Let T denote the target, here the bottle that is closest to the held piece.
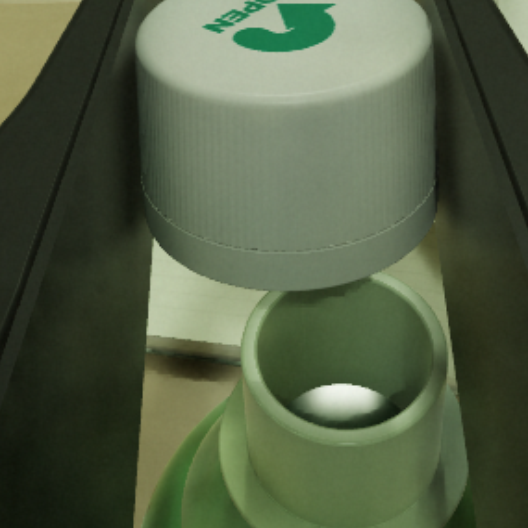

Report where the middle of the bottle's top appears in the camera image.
(343, 347)
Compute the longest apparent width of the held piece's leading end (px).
293
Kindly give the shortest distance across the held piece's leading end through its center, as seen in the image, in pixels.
172
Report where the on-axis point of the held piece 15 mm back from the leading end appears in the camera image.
(285, 72)
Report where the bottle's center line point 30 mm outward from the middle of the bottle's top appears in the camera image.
(344, 178)
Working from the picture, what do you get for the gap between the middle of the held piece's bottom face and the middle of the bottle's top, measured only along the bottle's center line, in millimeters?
28
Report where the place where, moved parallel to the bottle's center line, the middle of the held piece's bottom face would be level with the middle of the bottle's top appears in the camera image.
(296, 354)
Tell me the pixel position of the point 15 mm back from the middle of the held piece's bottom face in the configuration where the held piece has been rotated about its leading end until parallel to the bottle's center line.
(286, 93)
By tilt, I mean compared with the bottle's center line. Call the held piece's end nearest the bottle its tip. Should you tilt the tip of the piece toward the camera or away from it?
away
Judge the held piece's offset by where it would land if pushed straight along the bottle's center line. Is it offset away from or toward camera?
Toward
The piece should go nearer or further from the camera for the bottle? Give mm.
Further, 1 mm.
